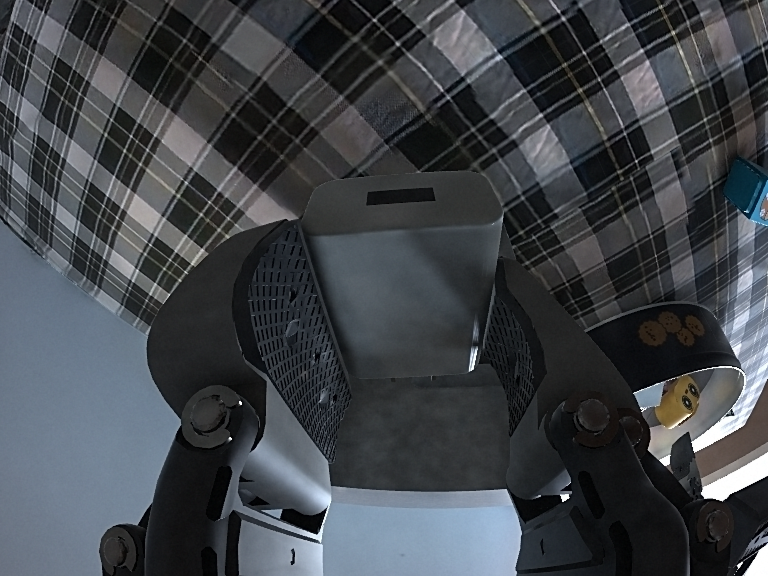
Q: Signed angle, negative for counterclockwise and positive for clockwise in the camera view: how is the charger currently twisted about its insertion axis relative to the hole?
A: -4°
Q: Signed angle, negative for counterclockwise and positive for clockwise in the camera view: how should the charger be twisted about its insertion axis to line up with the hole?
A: 4°
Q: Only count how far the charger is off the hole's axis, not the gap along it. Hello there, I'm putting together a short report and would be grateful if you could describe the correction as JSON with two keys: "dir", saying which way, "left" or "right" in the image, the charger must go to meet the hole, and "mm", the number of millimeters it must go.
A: {"dir": "right", "mm": 16.5}
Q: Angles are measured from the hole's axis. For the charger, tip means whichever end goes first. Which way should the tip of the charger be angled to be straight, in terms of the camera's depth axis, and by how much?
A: Toward the camera, 2°
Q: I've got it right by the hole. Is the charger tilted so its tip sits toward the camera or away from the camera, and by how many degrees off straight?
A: Tip away from the camera, 2°
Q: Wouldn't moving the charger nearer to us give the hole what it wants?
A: No
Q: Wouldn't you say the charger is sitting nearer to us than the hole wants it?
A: Yes
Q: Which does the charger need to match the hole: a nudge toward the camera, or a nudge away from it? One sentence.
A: It needs a nudge away from the camera.
